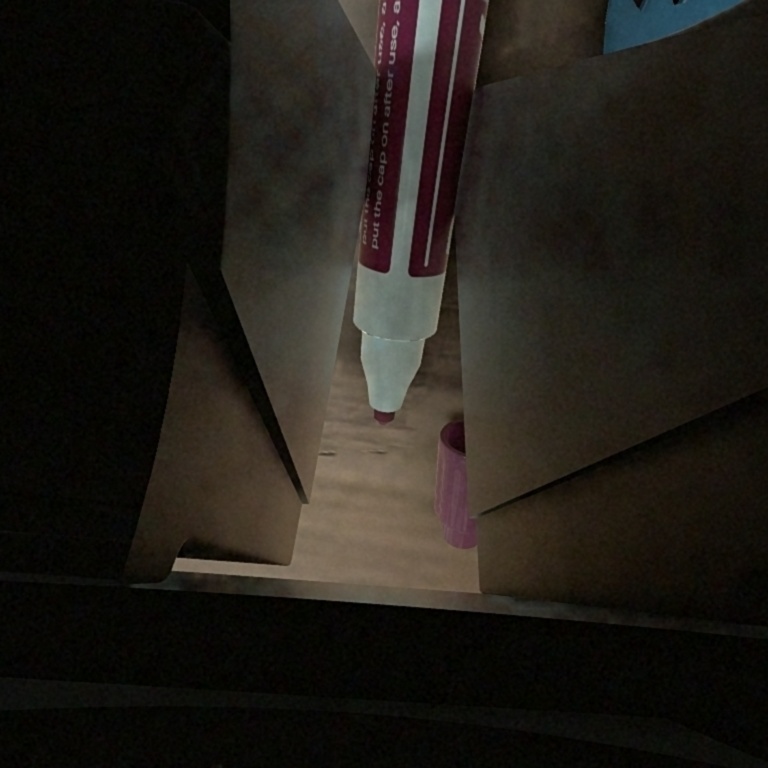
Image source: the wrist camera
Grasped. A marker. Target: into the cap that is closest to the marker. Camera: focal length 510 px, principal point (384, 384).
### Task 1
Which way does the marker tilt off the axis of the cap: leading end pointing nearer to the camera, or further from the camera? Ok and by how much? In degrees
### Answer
1 degree nearer
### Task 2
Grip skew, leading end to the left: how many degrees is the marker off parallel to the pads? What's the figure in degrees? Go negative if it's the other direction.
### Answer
-1
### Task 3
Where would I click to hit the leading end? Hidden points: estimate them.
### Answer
(383, 422)
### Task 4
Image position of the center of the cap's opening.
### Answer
(475, 437)
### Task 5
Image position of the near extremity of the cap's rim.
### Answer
(476, 455)
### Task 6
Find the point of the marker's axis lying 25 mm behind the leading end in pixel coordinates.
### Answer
(395, 320)
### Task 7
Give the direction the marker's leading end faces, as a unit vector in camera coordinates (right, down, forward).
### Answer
[-0.10, 0.87, 0.48]
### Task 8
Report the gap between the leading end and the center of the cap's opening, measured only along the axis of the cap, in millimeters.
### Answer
3.5
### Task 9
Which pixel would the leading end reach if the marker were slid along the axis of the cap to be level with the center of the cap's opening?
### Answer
(382, 434)
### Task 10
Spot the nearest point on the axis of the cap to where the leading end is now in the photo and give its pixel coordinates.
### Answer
(477, 425)
